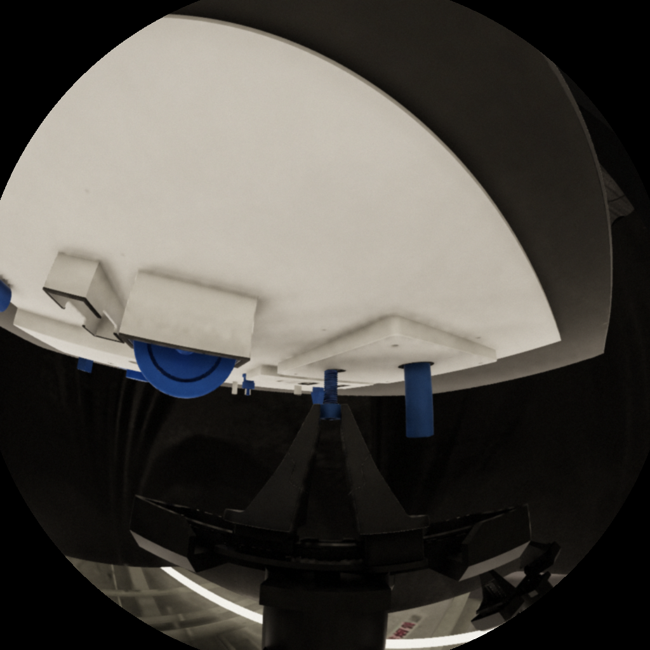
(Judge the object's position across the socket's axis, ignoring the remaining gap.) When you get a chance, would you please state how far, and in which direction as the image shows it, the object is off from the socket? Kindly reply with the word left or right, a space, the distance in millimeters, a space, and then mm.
left 3 mm
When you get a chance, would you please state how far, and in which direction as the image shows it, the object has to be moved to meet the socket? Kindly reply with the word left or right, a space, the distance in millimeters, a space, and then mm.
right 3 mm
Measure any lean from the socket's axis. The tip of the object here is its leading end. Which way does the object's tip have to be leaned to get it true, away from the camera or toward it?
Toward
